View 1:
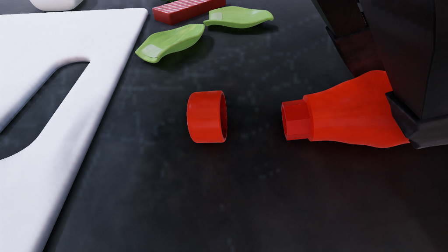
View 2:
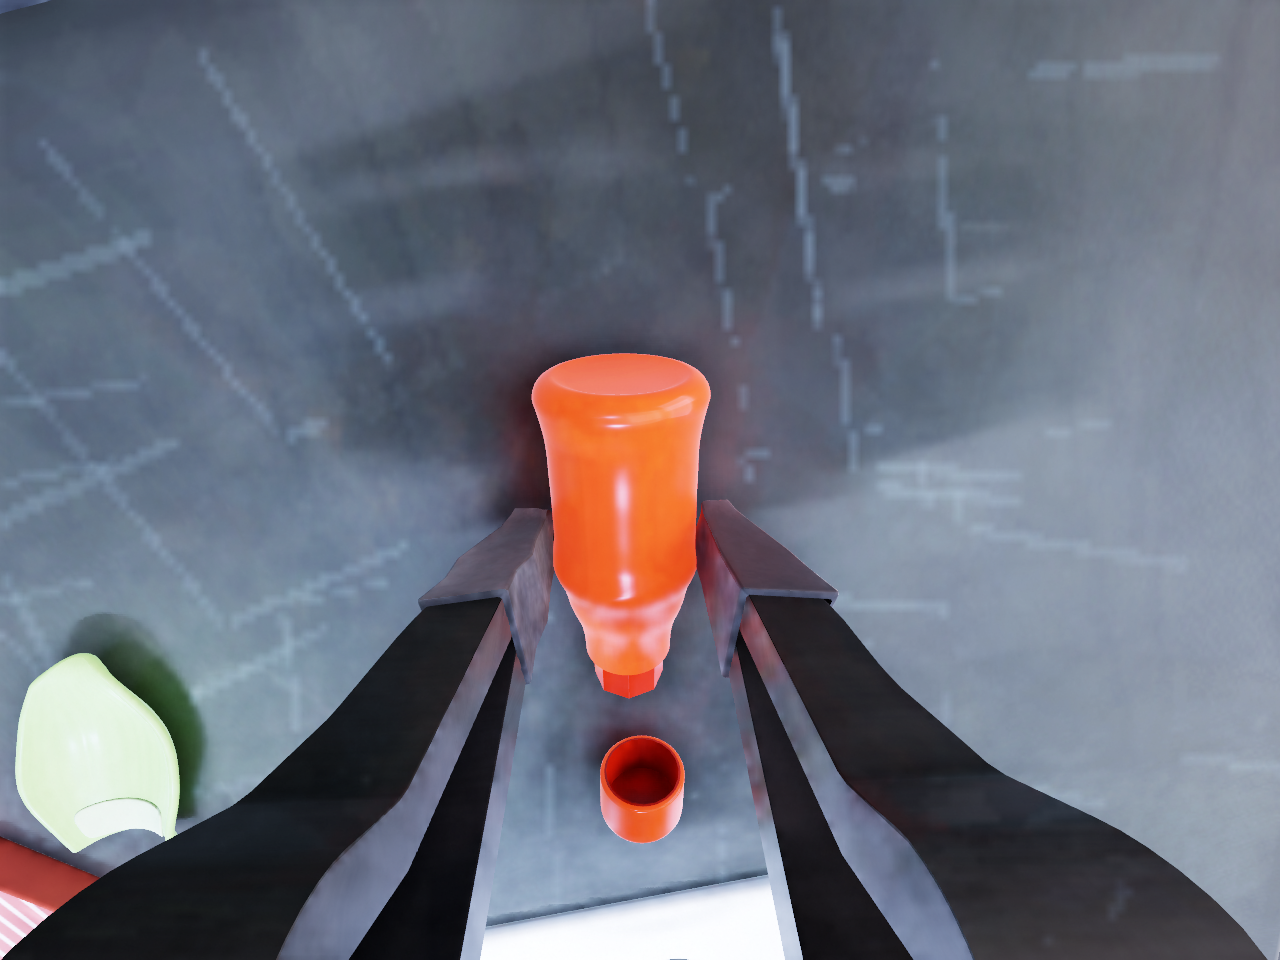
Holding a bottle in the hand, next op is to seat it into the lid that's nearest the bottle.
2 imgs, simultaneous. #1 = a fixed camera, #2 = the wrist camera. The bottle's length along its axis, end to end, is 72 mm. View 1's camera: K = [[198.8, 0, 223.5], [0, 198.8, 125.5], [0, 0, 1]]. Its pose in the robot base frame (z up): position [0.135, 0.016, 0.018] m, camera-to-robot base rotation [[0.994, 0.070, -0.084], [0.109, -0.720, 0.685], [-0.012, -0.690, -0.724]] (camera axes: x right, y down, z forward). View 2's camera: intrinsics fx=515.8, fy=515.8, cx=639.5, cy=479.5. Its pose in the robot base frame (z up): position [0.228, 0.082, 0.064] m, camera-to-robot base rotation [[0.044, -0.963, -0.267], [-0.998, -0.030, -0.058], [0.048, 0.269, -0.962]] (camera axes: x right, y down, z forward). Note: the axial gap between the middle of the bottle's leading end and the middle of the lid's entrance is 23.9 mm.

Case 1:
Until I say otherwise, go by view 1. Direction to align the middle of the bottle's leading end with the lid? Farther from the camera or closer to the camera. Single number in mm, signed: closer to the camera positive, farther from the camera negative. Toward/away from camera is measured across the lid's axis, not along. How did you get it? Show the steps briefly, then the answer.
View 1: leading end at (284,121), lid at (223,116)
View 2: leading end at (629,669), lid at (642,769)
Let g be the gap along the axis, d the offset away from view 1's camera, and s the offset downward in view 1
s ≈ 3.0 mm
In view 1 it looks 24.7 mm out along the axis: 0.99 g + 0.15 d = 24.7
In view 2 it looks -3.7 mm across the axis (right is positive): -0.77 d + 0.64 s = -3.7
Solving: g = 23.8 mm, d = 7.3 mm
Final answer: 7.3
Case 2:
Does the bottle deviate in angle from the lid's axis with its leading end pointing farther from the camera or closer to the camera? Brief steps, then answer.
If it were straight, the bottle would be seen about 98° from end-on
It's seen about 95° from end-on
Its rear end leans 98 - 95 = 3° closer to the camera, so its leading end points farther from the camera
Final answer: farther
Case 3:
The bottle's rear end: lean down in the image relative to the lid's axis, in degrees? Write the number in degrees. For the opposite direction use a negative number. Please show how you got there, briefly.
Leading end at (284,121)
30 mm back along its center line: (365,110)
If it were straight, that would be at (363,118)
The difference has a component of 7.2 px up in the image
At about 2.59 px/mm, that's 7.2 / 2.59 = 2.8 mm
Its rear end leans asin(2.8 / 30) = 5° that way, so its leading end points down in the image
Final answer: -5
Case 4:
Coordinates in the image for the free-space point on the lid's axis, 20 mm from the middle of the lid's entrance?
(276,114)
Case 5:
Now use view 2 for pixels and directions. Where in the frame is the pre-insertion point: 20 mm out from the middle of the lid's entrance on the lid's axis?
(643,706)
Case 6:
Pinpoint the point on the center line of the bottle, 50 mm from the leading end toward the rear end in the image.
(624,483)
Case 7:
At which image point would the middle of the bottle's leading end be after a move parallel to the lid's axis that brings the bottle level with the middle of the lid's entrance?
(628,743)
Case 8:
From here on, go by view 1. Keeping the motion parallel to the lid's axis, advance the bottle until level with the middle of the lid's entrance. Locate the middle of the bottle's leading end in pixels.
(226,123)
